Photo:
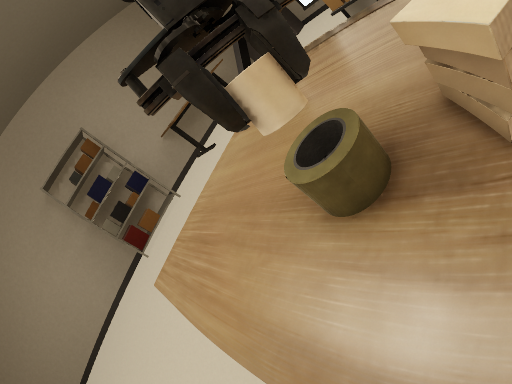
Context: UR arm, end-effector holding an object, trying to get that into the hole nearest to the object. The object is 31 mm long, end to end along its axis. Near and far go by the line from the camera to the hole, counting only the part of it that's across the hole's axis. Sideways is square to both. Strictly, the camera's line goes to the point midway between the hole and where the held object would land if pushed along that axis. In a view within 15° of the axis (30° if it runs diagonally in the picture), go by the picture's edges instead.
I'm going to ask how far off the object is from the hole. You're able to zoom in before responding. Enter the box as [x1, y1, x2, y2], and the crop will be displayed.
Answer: [170, 10, 370, 210]
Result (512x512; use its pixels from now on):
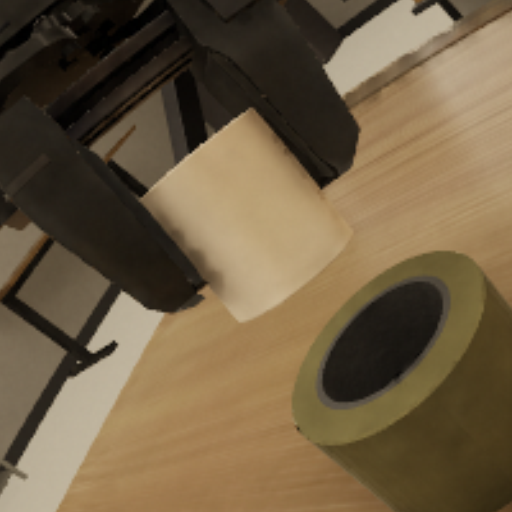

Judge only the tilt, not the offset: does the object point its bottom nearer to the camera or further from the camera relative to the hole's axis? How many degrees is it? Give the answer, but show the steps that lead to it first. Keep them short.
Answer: If it were straight, the object would be seen about 70° from end-on
It's seen about 79° from end-on
Its back end leans 79 - 70 = 9° further from the camera, so its bottom points nearer to the camera
Final answer: 9 degrees nearer

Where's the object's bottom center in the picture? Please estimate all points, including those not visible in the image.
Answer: (295, 275)

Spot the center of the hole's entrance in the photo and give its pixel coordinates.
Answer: (380, 339)

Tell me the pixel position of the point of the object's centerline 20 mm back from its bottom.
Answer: (230, 198)

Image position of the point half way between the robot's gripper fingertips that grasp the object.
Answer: (269, 244)

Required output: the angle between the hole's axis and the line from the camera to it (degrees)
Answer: 61

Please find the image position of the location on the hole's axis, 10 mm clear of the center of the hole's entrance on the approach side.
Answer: (349, 309)

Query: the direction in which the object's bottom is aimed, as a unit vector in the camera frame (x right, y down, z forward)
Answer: [0.64, 0.69, 0.33]

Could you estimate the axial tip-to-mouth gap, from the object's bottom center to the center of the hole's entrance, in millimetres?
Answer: 23.0

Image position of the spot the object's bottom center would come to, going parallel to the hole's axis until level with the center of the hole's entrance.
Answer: (369, 346)

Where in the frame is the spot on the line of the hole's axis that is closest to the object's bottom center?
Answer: (305, 267)

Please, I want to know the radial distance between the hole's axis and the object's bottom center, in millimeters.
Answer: 2.9
